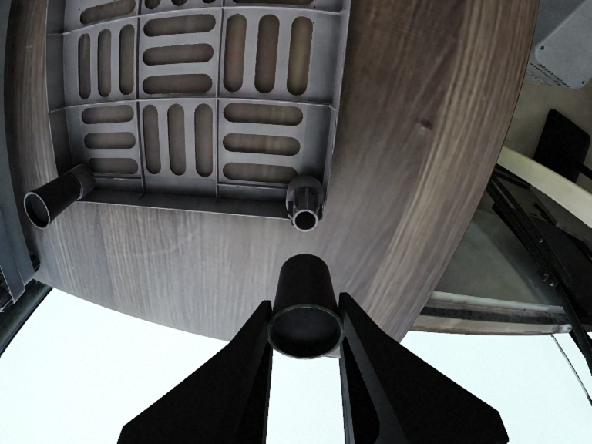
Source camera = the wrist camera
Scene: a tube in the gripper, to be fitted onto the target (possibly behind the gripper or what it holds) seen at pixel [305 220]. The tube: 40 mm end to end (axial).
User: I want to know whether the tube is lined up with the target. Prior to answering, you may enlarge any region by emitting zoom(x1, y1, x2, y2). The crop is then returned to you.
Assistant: zoom(190, 150, 420, 380)
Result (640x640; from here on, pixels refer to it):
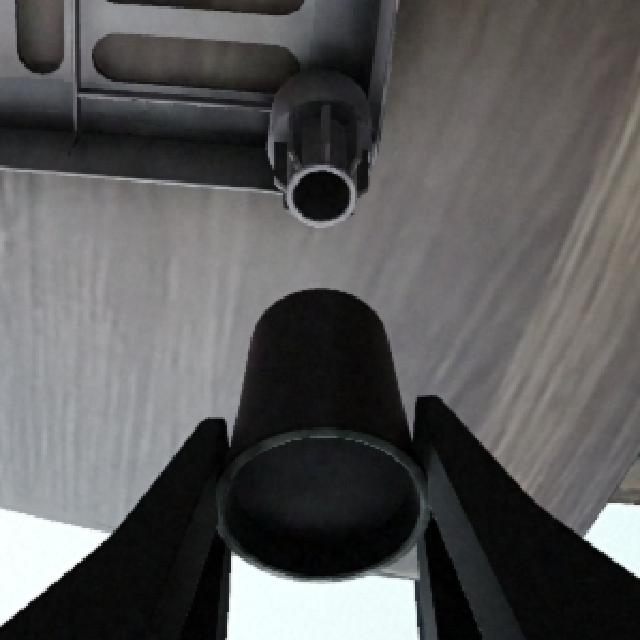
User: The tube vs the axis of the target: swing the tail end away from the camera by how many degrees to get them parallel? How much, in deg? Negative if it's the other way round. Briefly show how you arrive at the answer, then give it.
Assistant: Leading end at (319,344)
30 mm back along its center line: (321,462)
If it were straight, that would be at (320,479)
The difference has a component of 16.0 px nearer to the camera
At about 4.88 px/mm, that's 16.0 / 4.88 = 3.3 mm
Its tail end leans asin(3.3 / 30) = 6° that way, so its leading end points further from the camera
So: +6
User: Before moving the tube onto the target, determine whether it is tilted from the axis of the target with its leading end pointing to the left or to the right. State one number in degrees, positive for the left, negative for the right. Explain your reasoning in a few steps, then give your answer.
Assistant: Leading end at (319,344)
30 mm back along its center line: (321,462)
If it were straight, that would be at (320,479)
The difference has a component of 1.5 px to the right
At about 7.37 px/mm, that's 1.5 / 7.37 = 0.2 mm
Its tail end leans asin(0.2 / 30) = 0° that way
So: 0
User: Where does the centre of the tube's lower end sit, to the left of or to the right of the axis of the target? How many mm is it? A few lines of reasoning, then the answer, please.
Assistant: Leading end at (319,344), target at (321,196)
Gap along the axis ≈ 35.7 mm
Pushed straight on, it lands at (318,232)
Its miss has a component of 3.2 px to the left
Scale that way ≈ 5.0 px/mm
Offset = 3.2 / 5.0 = 0.6 mm
So: Left, 0.6 mm
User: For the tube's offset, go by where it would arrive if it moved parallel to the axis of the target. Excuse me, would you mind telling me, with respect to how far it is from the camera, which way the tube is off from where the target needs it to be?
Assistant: Too far from the camera
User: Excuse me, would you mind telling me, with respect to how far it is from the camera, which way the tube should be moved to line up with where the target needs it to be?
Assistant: Nearer the camera
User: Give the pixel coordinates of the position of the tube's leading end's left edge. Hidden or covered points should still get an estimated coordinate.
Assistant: (251,344)
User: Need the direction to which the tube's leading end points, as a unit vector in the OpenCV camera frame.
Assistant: [0.02, -0.38, 0.92]
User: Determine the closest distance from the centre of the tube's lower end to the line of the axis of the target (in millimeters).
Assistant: 8.4 mm
